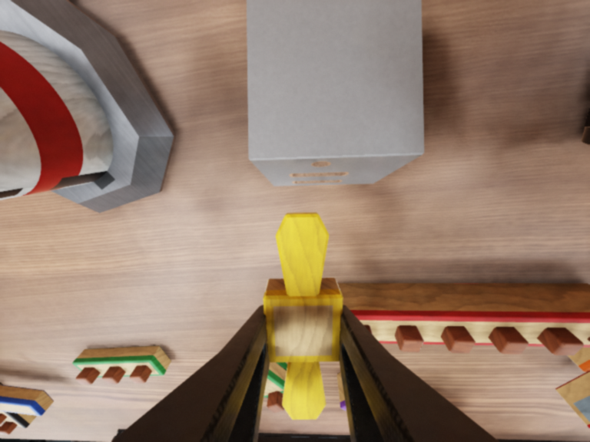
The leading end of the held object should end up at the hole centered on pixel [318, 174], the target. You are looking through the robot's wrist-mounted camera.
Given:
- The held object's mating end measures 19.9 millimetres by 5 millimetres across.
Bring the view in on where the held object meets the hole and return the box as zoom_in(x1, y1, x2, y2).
zoom_in(90, 80, 450, 440)
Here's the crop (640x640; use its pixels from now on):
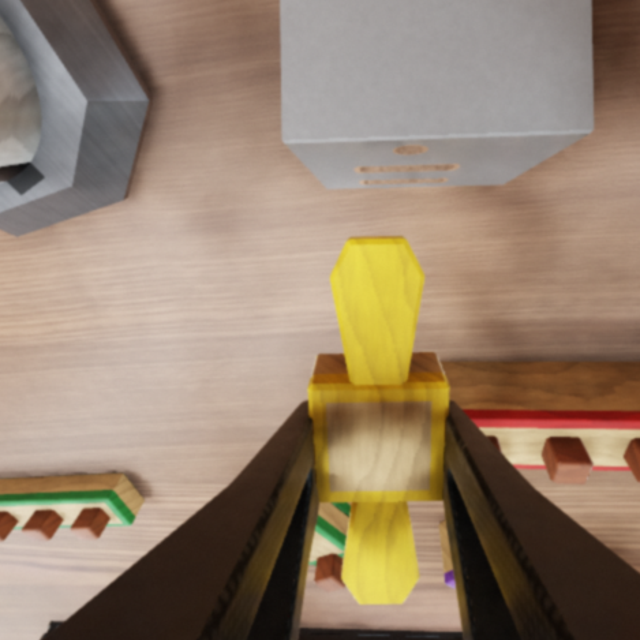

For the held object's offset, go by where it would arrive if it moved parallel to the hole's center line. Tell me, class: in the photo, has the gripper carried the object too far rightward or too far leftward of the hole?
It has carried it too far leftward.

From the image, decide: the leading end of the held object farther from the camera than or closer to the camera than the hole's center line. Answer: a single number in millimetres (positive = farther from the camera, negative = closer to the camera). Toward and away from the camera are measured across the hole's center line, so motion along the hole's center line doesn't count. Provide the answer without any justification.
-5

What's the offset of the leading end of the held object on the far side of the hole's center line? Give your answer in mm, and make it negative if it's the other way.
-5

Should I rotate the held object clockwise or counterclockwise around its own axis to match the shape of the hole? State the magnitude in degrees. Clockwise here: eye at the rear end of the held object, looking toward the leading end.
Counterclockwise, 3 degrees

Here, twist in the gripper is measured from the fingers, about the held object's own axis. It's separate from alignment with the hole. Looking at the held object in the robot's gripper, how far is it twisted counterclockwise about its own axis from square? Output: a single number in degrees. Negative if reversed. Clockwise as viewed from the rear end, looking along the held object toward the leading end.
-2

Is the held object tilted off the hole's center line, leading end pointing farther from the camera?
No

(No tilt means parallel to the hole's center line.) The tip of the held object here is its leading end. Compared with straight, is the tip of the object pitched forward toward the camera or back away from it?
The tip is pitched forward toward the camera.

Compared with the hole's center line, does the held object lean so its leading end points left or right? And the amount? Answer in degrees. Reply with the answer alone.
Right, 1 degree
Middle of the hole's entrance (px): (406, 168)
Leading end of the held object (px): (376, 237)

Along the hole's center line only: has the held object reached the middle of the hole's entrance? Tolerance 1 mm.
No
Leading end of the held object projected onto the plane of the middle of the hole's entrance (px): (375, 163)
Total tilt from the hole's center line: 13 degrees
